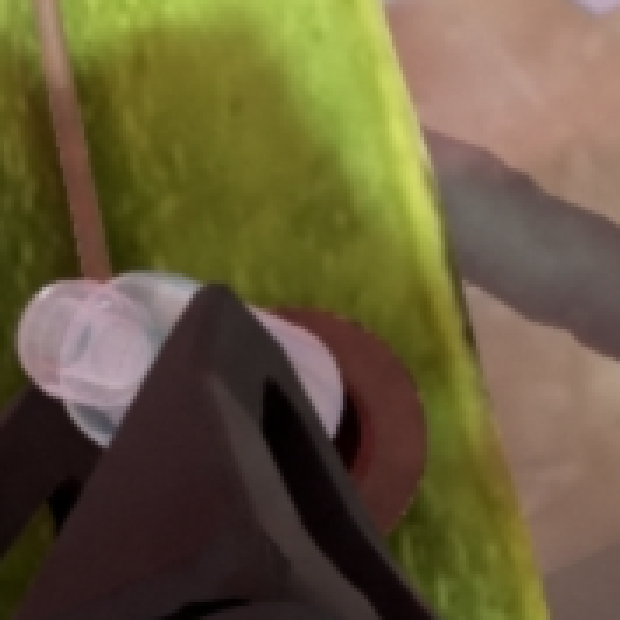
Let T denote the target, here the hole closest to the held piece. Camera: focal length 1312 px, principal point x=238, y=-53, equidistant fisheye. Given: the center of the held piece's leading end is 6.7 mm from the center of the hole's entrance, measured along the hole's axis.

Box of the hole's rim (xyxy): [208, 360, 373, 521]
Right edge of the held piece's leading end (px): x=346, y=397
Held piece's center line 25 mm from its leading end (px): x=184, y=375
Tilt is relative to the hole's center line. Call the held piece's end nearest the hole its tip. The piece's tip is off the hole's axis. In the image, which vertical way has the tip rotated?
Down
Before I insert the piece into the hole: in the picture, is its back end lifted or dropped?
Lifted
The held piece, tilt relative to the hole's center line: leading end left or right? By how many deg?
27° right
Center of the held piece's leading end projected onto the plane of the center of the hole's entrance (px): x=273, y=403
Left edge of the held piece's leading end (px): x=205, y=410
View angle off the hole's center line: 3°
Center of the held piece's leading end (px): x=274, y=404
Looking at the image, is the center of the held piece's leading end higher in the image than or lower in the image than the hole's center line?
Higher
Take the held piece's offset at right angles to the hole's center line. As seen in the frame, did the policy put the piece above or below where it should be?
Above
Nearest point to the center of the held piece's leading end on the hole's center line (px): x=292, y=442
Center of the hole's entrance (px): x=291, y=440
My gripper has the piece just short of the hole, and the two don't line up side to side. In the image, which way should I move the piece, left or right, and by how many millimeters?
Right, 3 mm
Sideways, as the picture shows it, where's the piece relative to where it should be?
Too far left
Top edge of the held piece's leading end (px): x=279, y=328
